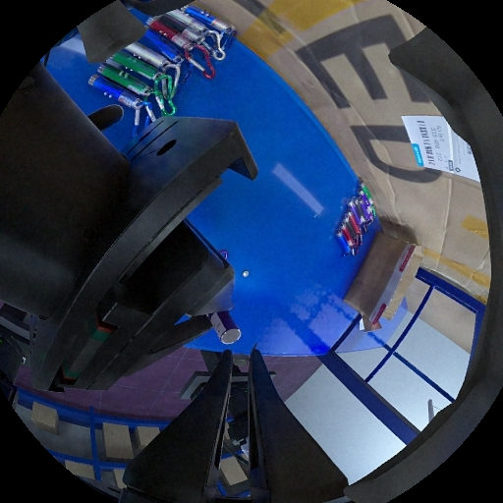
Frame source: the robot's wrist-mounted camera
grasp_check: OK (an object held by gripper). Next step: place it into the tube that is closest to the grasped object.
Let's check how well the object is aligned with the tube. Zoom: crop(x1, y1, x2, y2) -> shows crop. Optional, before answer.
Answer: crop(180, 300, 280, 400)
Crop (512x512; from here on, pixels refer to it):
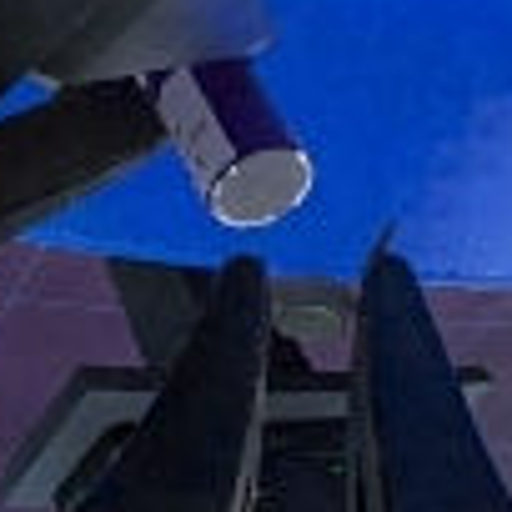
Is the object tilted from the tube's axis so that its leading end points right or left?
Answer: Right
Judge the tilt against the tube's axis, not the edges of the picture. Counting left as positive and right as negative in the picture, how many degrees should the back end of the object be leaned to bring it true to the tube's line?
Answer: -26.1°
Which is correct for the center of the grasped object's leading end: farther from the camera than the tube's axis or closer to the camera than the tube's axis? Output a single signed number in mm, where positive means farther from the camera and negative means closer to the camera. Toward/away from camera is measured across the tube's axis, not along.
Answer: 3.7
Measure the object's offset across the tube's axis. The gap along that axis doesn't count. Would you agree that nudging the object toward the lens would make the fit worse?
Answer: No
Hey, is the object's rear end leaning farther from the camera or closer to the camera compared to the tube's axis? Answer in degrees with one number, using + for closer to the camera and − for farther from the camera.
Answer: 9.4
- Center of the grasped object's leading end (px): (312, 297)
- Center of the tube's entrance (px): (262, 188)
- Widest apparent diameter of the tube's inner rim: 96 px
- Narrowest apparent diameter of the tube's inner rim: 59 px
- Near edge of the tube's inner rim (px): (247, 161)
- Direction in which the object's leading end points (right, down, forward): [0.02, -0.39, 0.92]
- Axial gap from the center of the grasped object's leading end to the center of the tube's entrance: 13.5 mm
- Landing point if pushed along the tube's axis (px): (262, 210)
